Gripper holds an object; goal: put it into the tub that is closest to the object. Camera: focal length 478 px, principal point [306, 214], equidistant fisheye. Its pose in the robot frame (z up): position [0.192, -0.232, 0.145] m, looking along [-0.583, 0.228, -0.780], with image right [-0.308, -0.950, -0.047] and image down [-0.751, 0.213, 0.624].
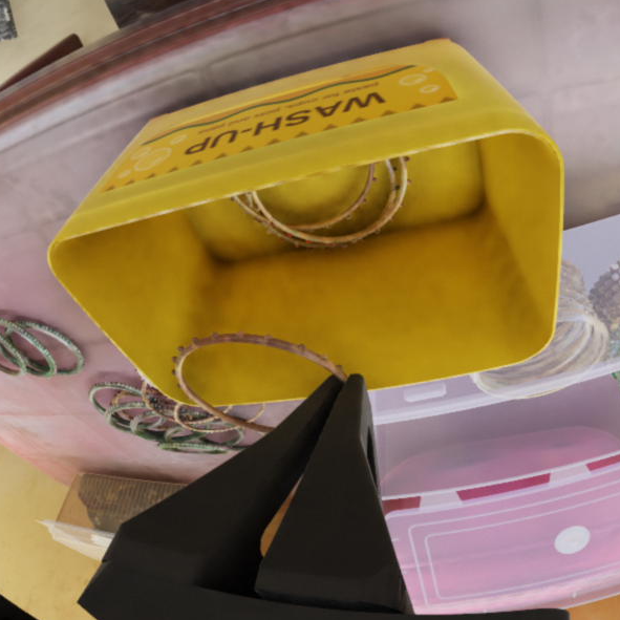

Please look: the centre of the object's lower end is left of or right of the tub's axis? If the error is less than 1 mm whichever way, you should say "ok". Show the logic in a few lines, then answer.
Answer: Leading end at [264, 388], tub at [312, 314]
Gap along the axis ≈ 4.0 mm
Pushed straight in, it lands at [266, 377]
Its miss has a component of 40.7 px left
Scale that way ≈ 3.61 px/mm
Offset = 40.7 / 3.61 = 11.3 mm
Answer: left
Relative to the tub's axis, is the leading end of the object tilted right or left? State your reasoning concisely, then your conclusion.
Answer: Leading end at [264, 388]
10 mm back along its center line: [257, 416]
If it were straight, that would be at [261, 417]
The difference has a component of 3.6 px left
At about 3.48 px/mm, that's 3.6 / 3.48 = 1.0 mm
Its rear end leans asin(1.0 / 10) = 6° that way, so its leading end points right
Answer: right
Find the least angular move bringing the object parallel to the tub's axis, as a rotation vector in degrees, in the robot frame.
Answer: [5, -2, 0]
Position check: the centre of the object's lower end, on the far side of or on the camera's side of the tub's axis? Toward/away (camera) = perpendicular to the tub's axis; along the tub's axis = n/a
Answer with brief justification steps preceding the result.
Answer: Leading end at [264, 388], tub at [312, 314]
Gap along the axis ≈ 4.0 mm
Pushed straight in, it lands at [266, 377]
Its miss has a component of 66.6 px away from the camera
Scale that way ≈ 2.04 px/mm
Offset = 66.6 / 2.04 = 32.6 mm
Answer: far side
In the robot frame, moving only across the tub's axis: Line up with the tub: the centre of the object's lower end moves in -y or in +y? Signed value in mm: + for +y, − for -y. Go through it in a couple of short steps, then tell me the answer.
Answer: Move right ≈ 11.3 mm, along [-0.38, -0.92, 0.00]
Move away from the camera ≈ -32.7 mm, along [-0.92, 0.38, 0.00]
y: 11.3 × -0.92 + -32.7 × 0.38 = -22.8 mm
Answer: -22.8
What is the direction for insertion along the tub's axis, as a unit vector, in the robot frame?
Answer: [0.00, 0.00, -1.00]
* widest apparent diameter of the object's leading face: 193 px
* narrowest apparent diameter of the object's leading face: 95 px
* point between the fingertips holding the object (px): [350, 389]
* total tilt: 6°
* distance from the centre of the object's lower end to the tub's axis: 34.6 mm
